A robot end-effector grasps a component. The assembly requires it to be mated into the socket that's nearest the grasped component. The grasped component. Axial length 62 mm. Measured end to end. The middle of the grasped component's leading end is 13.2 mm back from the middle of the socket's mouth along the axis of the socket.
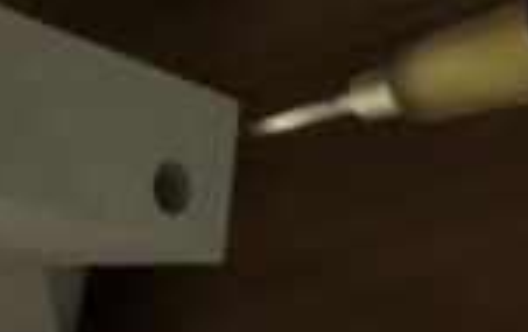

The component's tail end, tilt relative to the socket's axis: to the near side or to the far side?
Near side
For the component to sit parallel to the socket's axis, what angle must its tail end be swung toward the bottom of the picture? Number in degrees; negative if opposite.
+7
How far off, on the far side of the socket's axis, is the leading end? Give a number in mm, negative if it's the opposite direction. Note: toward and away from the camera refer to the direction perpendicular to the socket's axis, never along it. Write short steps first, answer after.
Leading end at (236, 135), socket at (172, 188)
Gap along the axis ≈ 13.2 mm
Pushed straight in, it lands at (133, 145)
Its miss has a component of 34.9 px to the near side
Scale that way ≈ 6.83 px/mm
Offset = 34.9 / 6.83 = 5.1 mm
=> -5.1
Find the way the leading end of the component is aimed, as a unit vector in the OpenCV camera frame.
[-0.57, 0.20, 0.79]
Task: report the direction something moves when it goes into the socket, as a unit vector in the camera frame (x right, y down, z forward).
[-0.70, 0.09, 0.71]
